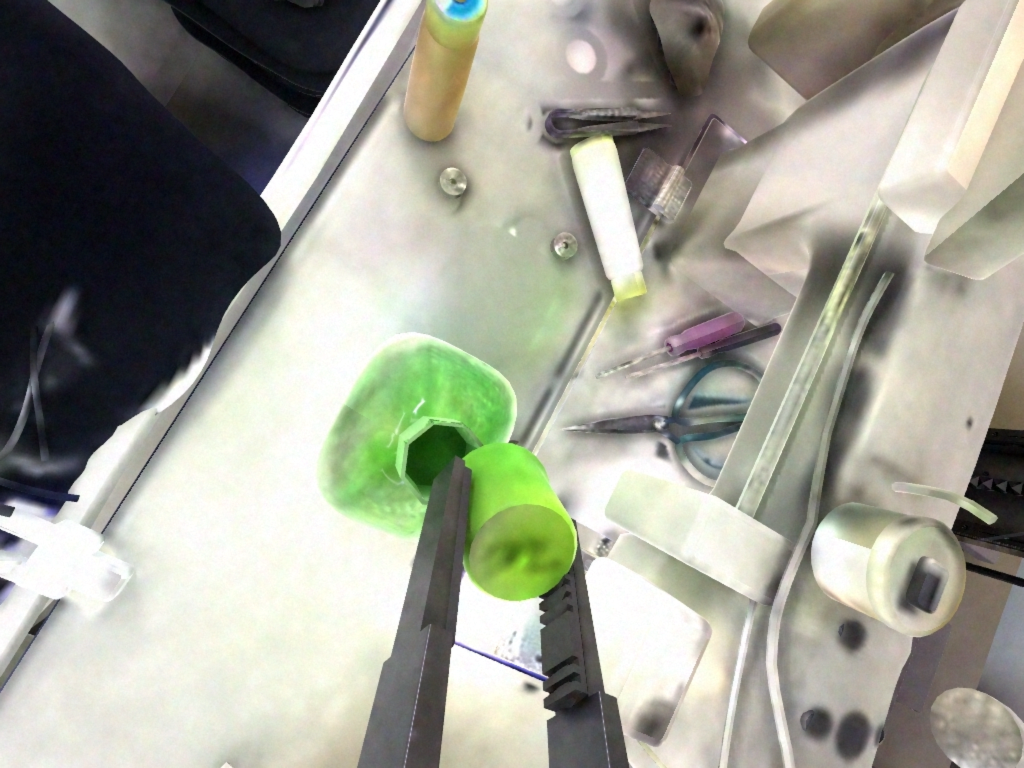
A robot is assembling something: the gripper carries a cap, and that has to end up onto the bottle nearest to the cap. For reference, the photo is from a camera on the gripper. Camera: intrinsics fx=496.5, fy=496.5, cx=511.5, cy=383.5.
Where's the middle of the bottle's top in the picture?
(445, 463)

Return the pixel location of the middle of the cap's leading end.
(497, 492)

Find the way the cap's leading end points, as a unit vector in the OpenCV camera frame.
[-0.24, -0.24, 0.94]

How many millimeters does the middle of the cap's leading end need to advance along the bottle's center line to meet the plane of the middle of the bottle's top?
Hard to tell from nearly end-on: about 0 to 11 mm. A look from the side would settle it.

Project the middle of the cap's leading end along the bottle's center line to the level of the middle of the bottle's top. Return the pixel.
(492, 489)

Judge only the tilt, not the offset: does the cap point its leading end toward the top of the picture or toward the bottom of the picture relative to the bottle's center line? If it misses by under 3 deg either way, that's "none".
up

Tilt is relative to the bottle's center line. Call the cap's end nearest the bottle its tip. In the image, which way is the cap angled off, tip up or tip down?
Tip up

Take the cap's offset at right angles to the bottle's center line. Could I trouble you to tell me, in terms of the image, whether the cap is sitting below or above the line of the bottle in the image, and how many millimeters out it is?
Below, 9.8 mm

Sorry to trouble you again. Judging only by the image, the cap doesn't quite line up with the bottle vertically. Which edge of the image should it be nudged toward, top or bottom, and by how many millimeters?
Top, 9.8 mm

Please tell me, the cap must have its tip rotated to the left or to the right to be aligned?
To the left.

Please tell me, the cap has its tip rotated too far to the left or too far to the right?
Too far to the right.
